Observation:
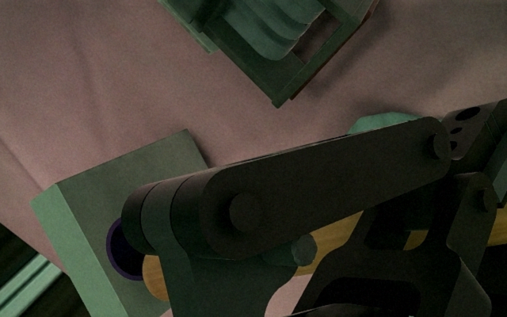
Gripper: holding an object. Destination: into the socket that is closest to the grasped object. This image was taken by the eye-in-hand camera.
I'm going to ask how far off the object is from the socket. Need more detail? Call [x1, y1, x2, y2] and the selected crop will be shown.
[90, 137, 270, 317]
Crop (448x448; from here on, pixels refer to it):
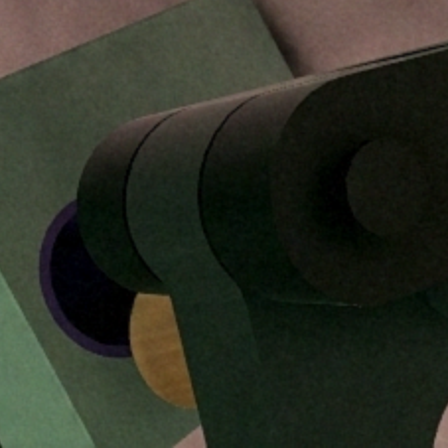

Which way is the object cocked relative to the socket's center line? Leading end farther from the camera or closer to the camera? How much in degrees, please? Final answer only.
4° closer

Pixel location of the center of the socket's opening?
(116, 272)

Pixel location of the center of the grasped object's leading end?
(184, 334)

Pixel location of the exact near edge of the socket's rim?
(54, 294)

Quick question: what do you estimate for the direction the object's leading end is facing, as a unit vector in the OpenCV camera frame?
[-0.75, 0.29, 0.60]

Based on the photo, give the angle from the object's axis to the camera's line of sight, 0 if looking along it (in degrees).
40

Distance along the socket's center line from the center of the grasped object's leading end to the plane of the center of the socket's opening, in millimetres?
14.7 mm

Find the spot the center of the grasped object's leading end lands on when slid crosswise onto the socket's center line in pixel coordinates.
(157, 255)

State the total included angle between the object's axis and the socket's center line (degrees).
6
